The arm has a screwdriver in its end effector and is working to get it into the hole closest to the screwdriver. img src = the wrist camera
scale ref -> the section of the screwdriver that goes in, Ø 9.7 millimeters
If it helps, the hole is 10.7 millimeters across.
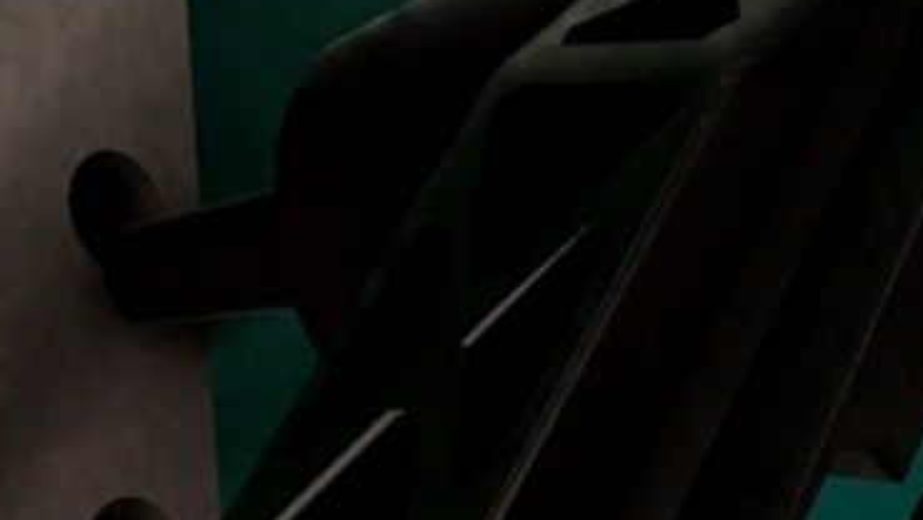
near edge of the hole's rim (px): (74, 229)
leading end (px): (137, 275)

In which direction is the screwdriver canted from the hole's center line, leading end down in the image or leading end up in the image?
up
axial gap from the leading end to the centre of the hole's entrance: 0.14 cm
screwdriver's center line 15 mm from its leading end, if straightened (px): (263, 226)
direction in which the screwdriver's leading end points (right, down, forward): [-0.77, 0.23, 0.60]
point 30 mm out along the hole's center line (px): (376, 104)

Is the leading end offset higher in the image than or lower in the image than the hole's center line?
lower

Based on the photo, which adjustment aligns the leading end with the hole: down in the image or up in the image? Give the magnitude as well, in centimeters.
0.54 cm up

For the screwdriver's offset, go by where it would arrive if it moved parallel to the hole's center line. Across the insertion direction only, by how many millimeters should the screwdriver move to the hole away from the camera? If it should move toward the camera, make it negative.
+1.9 mm

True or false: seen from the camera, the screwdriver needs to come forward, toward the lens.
False
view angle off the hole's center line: 44°

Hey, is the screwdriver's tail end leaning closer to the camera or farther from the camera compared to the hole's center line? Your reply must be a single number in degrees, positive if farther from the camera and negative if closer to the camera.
+3
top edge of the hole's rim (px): (95, 151)
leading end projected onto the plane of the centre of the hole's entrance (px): (126, 279)
